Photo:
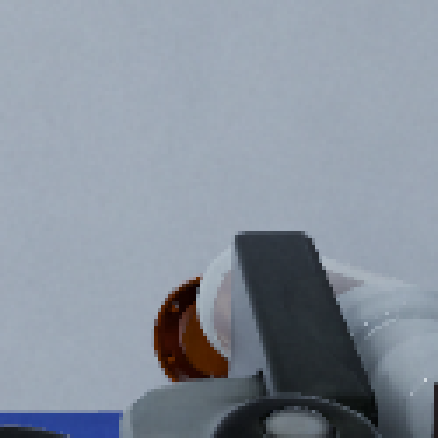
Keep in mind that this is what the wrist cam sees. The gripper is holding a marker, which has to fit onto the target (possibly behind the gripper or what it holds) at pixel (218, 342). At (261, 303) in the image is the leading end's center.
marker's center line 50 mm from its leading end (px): (327, 341)
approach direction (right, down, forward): [0.07, 0.01, 1.00]
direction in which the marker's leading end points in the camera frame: [-0.01, 0.02, 1.00]
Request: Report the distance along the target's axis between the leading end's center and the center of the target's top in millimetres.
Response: Hard to tell from nearly end-on: probably 0 to 14 mm. A look from the side would settle it.
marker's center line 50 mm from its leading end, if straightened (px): (288, 349)
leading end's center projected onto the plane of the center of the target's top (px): (259, 300)
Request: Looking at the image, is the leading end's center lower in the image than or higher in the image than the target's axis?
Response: higher
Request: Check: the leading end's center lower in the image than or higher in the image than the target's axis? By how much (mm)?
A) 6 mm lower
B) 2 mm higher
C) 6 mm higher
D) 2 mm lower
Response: C
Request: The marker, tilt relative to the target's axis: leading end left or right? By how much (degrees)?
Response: left, 5°
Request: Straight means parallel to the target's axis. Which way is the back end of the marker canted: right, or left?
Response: It's canted right.
